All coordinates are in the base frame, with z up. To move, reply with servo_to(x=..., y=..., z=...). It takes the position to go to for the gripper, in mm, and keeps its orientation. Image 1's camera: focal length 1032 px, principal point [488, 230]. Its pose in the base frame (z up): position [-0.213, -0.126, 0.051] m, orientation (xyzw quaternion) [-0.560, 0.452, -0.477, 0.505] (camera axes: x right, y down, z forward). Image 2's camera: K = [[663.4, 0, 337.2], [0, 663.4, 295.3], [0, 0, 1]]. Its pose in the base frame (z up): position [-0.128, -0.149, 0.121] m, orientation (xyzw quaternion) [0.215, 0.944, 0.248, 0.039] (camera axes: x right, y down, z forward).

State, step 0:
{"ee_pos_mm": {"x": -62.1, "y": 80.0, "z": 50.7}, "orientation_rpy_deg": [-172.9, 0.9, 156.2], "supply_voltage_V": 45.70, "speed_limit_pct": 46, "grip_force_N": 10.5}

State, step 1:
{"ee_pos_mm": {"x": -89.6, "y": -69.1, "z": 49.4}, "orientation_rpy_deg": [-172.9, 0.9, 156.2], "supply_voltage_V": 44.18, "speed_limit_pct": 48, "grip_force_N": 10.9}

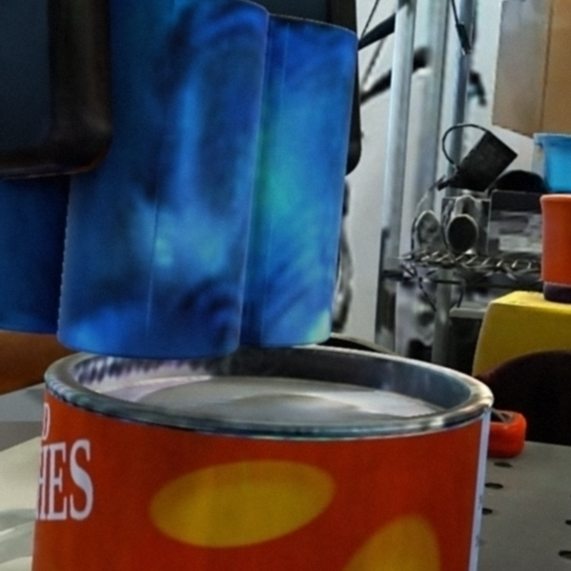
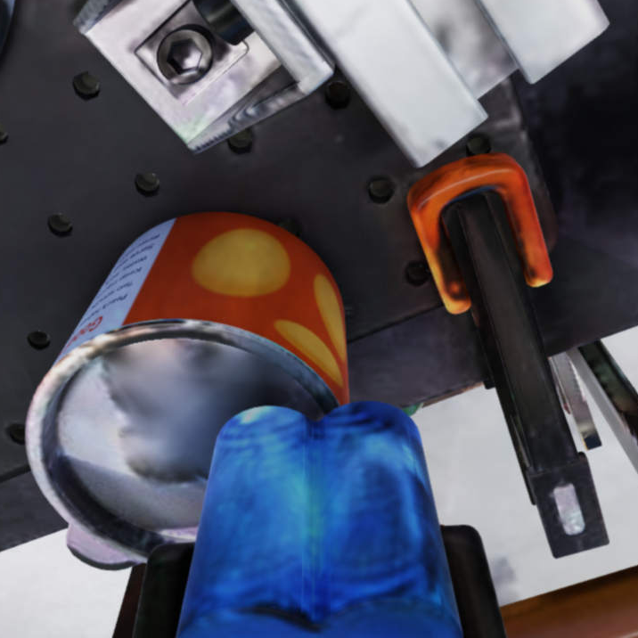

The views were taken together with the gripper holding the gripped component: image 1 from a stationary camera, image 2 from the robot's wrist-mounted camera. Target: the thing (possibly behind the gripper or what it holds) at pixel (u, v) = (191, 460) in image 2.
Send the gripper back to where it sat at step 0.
servo_to(x=-62.1, y=80.0, z=50.7)

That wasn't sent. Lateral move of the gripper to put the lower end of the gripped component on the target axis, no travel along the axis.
servo_to(x=-65.0, y=-77.3, z=49.4)
